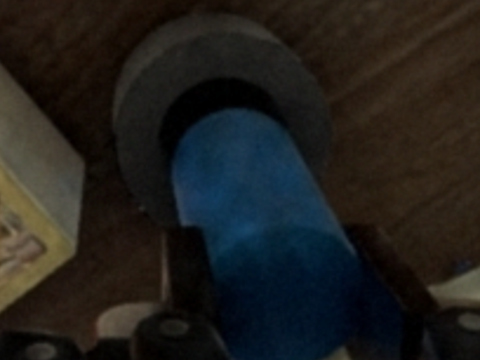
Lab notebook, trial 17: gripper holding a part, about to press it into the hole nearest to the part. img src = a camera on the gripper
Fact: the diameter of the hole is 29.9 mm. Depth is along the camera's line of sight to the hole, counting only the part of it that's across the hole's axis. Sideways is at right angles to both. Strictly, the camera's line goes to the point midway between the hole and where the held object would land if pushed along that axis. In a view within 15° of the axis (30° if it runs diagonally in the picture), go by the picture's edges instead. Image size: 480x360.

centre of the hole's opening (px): [223, 142]
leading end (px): [233, 167]
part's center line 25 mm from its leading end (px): [250, 214]
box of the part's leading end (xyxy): [171, 107, 295, 224]
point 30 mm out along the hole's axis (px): [240, 183]
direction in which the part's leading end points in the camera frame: [-0.03, -0.40, 0.92]
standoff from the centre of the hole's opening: 1.6 mm
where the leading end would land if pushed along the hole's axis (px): [233, 165]
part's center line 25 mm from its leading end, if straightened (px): [249, 204]

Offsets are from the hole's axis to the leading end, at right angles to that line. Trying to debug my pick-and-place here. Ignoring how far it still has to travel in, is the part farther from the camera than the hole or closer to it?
Farther

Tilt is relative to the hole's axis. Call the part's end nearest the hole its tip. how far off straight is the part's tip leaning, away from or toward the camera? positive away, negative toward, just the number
-5°

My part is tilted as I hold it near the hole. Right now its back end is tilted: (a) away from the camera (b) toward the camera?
a
